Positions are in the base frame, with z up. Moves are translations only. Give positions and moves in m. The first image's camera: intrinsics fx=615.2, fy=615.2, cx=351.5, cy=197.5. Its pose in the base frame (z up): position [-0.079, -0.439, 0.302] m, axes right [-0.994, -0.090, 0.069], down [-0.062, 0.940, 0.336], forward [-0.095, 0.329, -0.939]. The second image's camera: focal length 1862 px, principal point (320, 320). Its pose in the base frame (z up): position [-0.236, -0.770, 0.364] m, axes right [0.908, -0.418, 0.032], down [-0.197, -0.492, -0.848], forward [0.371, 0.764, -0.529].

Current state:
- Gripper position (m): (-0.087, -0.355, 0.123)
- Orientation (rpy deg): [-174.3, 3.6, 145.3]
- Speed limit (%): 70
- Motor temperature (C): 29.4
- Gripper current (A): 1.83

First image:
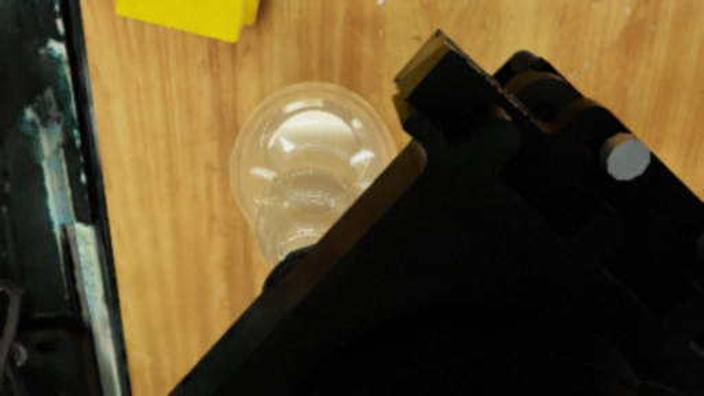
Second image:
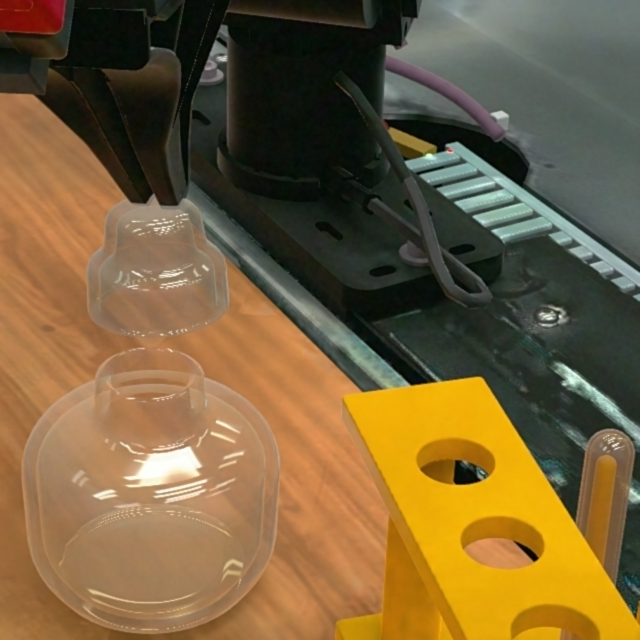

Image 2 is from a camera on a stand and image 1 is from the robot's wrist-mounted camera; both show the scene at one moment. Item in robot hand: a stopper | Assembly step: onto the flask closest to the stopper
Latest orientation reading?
[-174.3, 3.6, 145.3]
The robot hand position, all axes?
(-0.087, -0.355, 0.123)
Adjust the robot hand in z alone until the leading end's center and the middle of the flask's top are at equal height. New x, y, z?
(-0.087, -0.355, 0.102)
